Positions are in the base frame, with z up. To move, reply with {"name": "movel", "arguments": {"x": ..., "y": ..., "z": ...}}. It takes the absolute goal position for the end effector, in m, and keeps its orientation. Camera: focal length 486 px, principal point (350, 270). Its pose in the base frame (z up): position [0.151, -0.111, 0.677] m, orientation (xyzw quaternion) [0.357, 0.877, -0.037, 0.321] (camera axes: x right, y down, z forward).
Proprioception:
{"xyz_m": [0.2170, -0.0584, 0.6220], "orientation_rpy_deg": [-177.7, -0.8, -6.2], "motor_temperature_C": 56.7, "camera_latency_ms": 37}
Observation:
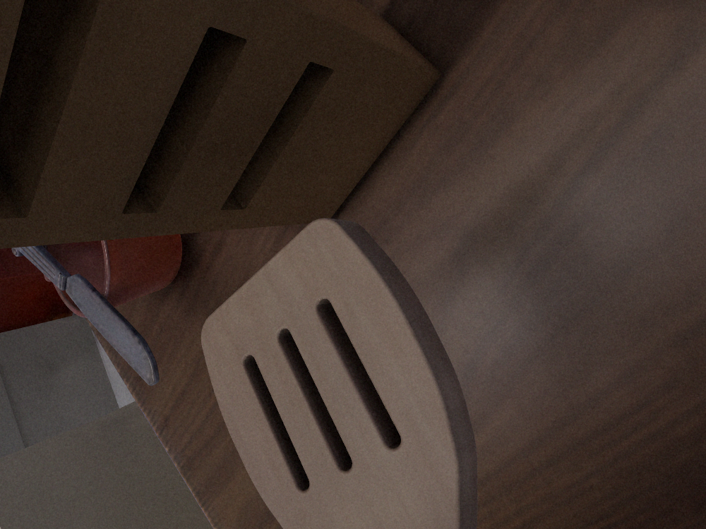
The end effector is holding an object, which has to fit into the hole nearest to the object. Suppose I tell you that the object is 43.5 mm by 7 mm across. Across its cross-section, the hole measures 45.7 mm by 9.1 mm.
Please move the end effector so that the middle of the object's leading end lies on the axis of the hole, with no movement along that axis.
{"name": "movel", "arguments": {"x": 0.2155, "y": -0.0584, "z": 0.6194}}
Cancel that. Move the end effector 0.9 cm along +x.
{"name": "movel", "arguments": {"x": 0.2260, "y": -0.0584, "z": 0.6220}}
